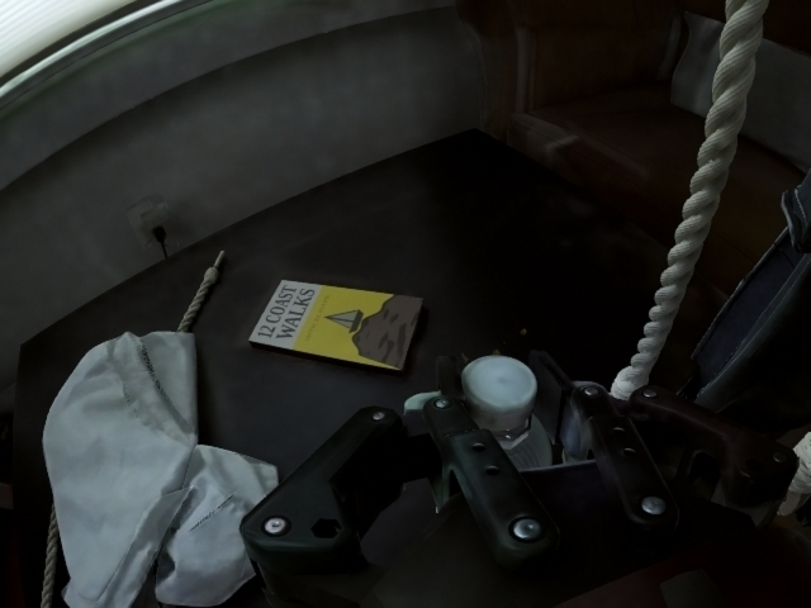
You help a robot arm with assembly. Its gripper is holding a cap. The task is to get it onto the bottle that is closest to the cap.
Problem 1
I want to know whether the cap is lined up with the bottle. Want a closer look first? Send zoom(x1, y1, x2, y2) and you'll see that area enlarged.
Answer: zoom(420, 320, 570, 470)
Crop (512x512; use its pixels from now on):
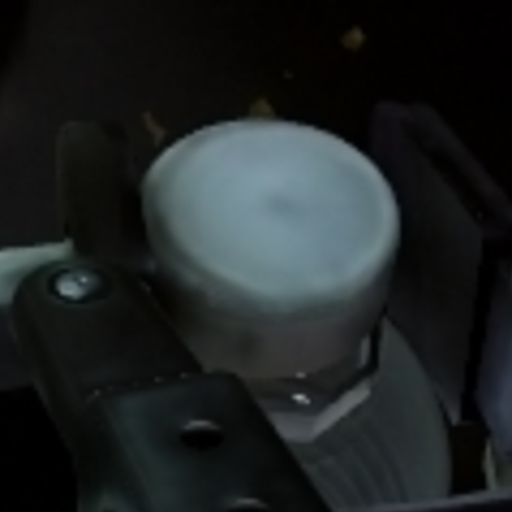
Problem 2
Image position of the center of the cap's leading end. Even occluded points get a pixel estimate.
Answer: (259, 276)
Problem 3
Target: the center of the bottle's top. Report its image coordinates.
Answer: (285, 321)
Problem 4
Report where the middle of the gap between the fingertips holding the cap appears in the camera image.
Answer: (245, 187)
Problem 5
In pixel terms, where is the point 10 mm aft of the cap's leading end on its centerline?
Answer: (267, 217)
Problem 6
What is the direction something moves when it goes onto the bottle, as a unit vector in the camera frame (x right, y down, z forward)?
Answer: [0.10, 0.65, 0.75]
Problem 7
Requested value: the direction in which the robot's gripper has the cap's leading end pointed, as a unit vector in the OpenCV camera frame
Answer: [0.05, 0.80, 0.60]
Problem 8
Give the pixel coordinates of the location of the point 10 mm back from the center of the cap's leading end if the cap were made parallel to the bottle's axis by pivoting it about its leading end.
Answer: (266, 234)
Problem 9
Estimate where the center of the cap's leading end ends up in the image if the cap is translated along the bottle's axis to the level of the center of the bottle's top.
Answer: (256, 290)
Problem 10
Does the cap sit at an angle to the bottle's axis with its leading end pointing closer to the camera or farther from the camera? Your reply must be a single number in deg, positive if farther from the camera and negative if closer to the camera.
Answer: -13
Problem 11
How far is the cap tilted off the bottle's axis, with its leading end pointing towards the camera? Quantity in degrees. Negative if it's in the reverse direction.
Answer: 13
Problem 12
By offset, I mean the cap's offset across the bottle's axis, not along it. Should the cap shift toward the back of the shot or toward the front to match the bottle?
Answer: Toward the front
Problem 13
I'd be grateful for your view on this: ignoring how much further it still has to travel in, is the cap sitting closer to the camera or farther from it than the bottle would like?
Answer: farther
